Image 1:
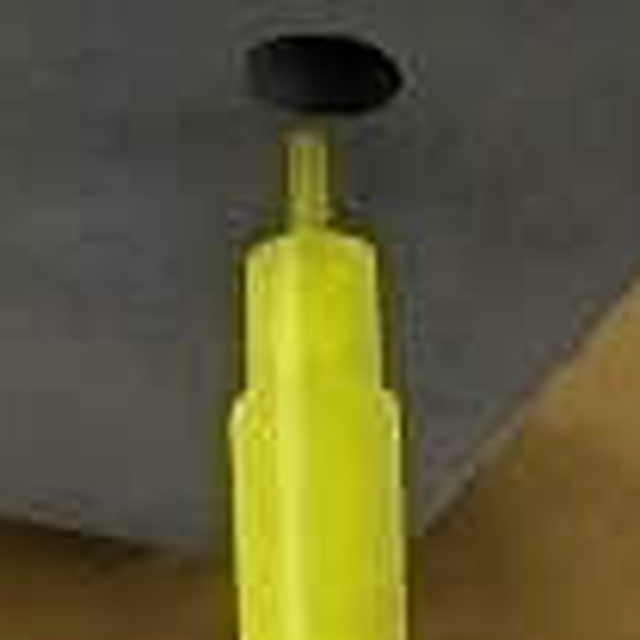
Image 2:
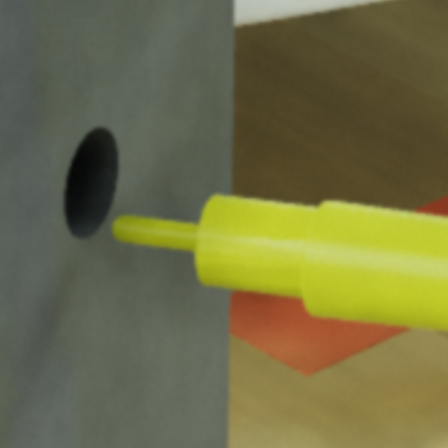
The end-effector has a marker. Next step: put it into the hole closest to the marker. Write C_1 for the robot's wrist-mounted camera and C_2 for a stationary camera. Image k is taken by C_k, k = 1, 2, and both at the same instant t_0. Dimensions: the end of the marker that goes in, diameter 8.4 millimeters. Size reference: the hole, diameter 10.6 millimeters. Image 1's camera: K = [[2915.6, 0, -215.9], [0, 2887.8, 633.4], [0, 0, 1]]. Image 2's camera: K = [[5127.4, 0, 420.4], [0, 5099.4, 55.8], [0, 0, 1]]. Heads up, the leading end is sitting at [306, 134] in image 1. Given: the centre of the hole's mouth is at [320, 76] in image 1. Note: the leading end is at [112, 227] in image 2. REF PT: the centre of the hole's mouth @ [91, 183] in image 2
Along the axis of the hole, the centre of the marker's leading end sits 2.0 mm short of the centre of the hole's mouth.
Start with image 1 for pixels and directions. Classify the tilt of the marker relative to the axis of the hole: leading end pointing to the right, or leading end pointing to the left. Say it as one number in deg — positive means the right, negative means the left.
-8
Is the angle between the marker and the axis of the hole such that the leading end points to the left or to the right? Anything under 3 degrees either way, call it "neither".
left
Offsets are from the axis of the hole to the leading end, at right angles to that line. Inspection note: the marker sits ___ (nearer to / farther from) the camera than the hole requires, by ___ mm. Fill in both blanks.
Farther from, 4 mm
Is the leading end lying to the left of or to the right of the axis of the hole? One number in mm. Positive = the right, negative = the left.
0
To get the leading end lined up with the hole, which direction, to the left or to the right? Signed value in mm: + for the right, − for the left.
0
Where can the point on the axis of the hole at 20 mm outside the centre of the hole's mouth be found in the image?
[288, 345]
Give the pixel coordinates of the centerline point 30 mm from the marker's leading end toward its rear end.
[320, 544]
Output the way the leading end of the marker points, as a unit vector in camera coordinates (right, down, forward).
[0.03, -0.94, 0.34]
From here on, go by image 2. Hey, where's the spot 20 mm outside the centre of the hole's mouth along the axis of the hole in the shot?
[285, 222]
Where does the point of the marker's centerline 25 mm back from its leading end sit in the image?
[369, 259]
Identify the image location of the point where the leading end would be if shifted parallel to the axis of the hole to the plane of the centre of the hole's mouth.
[93, 223]
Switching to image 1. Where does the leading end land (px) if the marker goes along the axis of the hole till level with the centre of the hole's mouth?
[309, 108]
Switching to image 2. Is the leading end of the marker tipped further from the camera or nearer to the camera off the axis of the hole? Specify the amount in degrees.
nearer, 6 degrees
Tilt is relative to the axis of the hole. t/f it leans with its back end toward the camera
false
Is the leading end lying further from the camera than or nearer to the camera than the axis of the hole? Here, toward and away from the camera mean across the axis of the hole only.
further
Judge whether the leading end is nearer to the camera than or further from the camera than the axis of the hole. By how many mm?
further, 2 mm
